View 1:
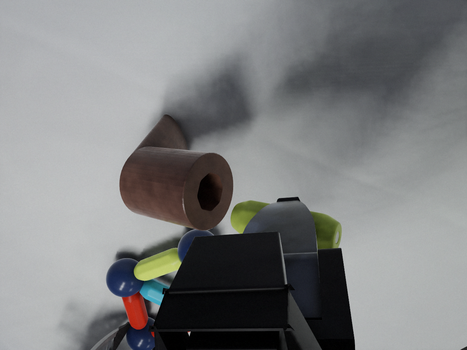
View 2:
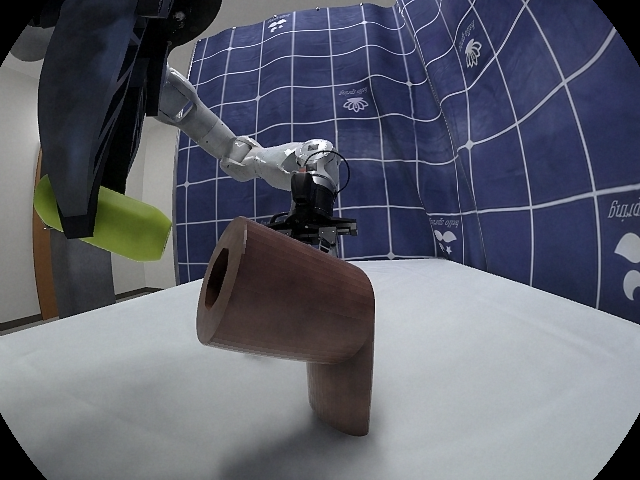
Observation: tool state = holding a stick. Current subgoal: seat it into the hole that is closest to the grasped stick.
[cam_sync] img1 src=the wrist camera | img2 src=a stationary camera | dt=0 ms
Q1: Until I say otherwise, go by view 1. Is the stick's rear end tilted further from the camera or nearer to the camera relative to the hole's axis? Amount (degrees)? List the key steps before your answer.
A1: If it were straight, the stick would be seen about 56° from end-on
It's seen about 60° from end-on
Its rear end leans 60 - 56 = 4° further from the camera, so its leading end points nearer to the camera
So: further, 4 degrees
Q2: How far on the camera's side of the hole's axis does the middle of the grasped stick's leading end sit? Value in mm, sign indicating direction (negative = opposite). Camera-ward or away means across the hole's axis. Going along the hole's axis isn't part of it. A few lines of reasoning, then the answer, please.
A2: View 1: leading end at (237, 215), hole at (210, 191)
View 2: leading end at (166, 241), hole at (215, 278)
Let g be the gap along the axis, d the offset away from view 1's camera, and s the offset downward in view 1
s ≈ 9.6 mm
In view 1 it looks 15.5 mm out along the axis: 0.78 g + 0.62 d - 0.02 s = 15.5
In view 2 it looks -5.8 mm across the axis (down is positive): 0.68 d - 0.74 s = -5.8
Solving: g = 18.6 mm, d = 1.9 mm
So: -1.9
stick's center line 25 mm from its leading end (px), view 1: (281, 225)
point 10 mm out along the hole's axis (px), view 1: (225, 194)
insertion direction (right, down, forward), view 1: [-0.81, -0.11, 0.58]
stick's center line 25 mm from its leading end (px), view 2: (101, 217)
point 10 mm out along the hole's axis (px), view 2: (186, 267)
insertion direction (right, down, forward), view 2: [0.77, 0.36, 0.53]
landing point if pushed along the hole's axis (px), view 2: (216, 260)
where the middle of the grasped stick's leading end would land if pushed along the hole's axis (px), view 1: (209, 209)
